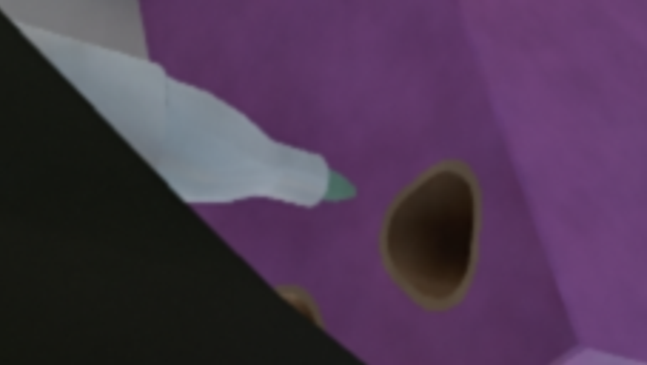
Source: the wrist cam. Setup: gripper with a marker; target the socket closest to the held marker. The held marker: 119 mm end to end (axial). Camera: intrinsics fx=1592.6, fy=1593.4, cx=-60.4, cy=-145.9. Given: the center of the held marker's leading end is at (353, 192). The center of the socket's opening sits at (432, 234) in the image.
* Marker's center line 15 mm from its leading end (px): (227, 157)
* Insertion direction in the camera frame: [0.89, 0.30, 0.35]
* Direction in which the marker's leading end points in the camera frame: [0.89, 0.30, 0.35]
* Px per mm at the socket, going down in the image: 9.8
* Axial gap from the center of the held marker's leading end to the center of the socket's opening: 13.7 mm
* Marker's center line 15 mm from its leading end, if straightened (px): (227, 156)
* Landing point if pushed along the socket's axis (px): (461, 222)

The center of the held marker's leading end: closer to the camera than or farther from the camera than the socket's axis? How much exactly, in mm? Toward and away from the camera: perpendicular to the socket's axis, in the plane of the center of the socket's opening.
3.7 mm closer
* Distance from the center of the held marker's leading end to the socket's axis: 4.2 mm
